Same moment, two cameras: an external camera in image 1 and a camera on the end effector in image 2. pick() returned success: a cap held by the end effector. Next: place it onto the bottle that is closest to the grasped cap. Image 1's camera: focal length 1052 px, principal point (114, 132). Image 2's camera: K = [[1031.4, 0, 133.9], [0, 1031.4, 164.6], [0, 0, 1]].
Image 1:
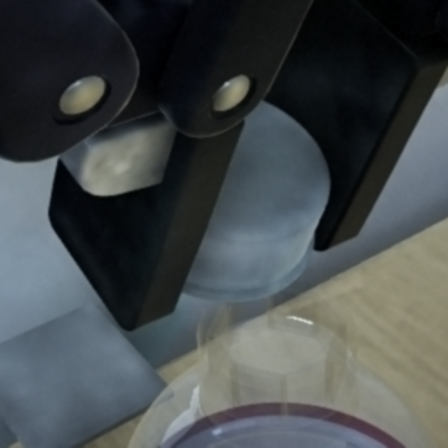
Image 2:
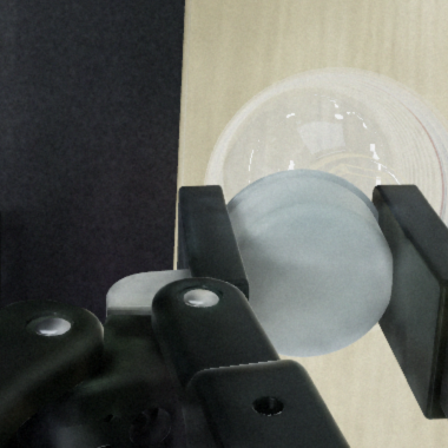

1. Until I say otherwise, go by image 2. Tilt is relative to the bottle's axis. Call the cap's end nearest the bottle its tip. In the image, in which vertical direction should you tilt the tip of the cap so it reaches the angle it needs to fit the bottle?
Down
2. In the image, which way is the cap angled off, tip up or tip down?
Tip up
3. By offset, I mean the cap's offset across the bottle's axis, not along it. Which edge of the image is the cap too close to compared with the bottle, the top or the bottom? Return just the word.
bottom
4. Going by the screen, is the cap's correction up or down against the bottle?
The correction is up on the screen.
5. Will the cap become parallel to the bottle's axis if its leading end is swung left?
no
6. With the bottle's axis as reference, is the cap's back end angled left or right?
right
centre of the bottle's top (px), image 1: (276, 329)
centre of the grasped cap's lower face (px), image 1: (209, 216)
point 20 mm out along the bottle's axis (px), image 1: (272, 231)
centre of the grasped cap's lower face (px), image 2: (296, 250)
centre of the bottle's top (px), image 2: (355, 222)
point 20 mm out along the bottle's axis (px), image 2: (366, 233)
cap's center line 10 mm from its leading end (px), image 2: (307, 278)
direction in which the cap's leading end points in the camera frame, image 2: [-0.02, -0.37, 0.93]
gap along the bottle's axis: 30.2 mm
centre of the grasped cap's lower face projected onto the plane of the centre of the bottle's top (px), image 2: (290, 230)
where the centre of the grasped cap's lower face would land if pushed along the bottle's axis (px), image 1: (221, 372)
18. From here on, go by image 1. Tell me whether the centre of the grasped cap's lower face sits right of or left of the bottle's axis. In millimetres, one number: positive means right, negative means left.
-8.8
